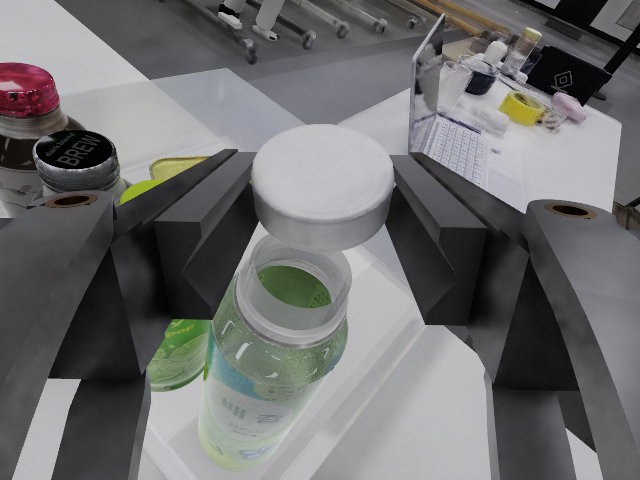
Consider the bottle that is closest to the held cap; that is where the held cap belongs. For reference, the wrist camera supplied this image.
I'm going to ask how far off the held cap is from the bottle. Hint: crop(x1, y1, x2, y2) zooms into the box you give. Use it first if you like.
crop(190, 130, 460, 400)
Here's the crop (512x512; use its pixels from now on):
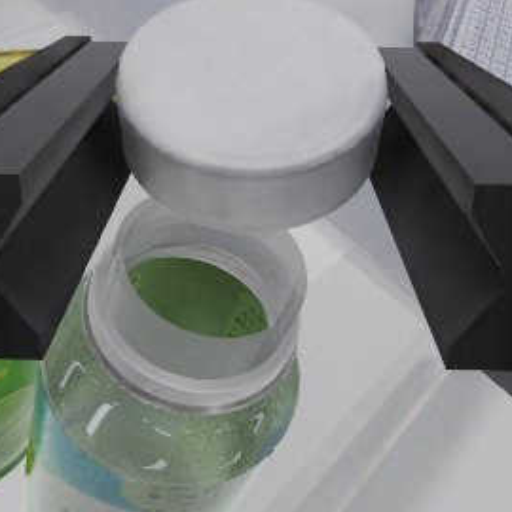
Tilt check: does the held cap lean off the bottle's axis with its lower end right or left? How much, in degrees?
13° right
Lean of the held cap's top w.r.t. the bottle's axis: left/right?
left
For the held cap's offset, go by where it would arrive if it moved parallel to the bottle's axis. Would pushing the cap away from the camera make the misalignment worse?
Yes
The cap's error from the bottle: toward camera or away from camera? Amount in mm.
Away from camera, 8.5 mm.
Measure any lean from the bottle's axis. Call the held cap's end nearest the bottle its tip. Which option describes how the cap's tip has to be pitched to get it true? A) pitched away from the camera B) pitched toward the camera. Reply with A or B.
B
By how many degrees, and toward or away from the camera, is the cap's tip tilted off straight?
10 degrees, away from the camera.
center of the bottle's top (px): [213, 259]
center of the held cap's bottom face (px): [250, 129]
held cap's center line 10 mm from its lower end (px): [251, 82]
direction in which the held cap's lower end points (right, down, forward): [-0.01, 0.60, 0.80]
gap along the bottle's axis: 23.2 mm
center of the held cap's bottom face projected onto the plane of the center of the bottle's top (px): [216, 222]
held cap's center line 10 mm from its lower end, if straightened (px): [268, 79]
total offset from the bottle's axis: 8.7 mm
